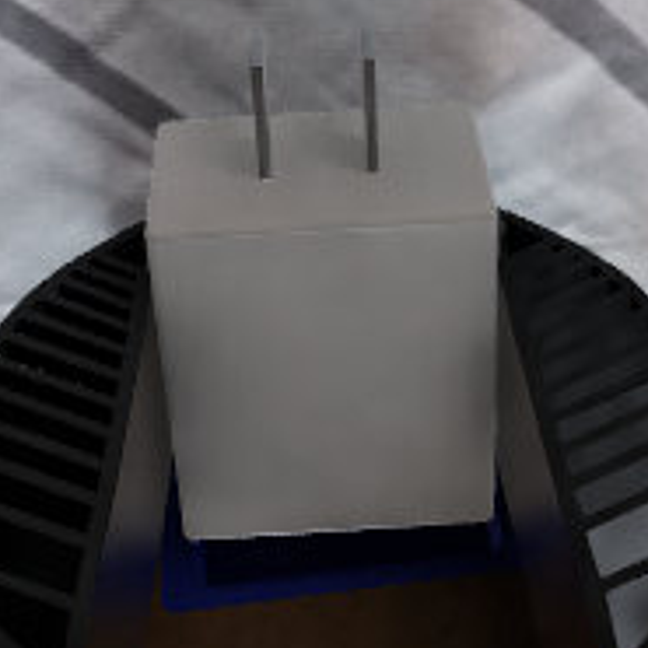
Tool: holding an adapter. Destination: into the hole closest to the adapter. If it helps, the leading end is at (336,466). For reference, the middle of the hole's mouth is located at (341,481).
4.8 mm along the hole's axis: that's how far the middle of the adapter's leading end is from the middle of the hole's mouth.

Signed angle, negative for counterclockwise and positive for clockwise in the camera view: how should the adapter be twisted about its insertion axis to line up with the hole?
-3°
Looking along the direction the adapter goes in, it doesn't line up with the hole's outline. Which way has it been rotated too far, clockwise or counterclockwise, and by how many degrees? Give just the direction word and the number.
clockwise 3
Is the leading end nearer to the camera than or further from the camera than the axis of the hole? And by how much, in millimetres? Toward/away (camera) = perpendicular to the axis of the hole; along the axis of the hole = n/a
0.1 mm further
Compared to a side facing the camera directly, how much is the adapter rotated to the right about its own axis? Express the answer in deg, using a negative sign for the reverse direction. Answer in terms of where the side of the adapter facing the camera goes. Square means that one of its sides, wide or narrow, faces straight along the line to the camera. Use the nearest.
0
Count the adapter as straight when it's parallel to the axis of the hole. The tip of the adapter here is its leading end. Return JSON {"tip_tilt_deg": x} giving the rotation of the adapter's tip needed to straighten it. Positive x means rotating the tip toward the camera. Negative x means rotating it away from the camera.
{"tip_tilt_deg": -20}
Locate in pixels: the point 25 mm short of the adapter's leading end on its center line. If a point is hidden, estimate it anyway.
(327,314)
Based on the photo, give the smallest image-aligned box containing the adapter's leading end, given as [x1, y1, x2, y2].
[184, 394, 495, 545]
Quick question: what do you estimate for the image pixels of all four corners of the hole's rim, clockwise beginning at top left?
(189,417), (473,383), (504,549), (196,589)
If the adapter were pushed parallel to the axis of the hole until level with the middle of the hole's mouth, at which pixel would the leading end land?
(337,480)
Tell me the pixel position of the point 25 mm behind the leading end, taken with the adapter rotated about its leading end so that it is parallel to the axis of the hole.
(329,381)
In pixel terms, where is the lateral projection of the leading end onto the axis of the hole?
(340,467)
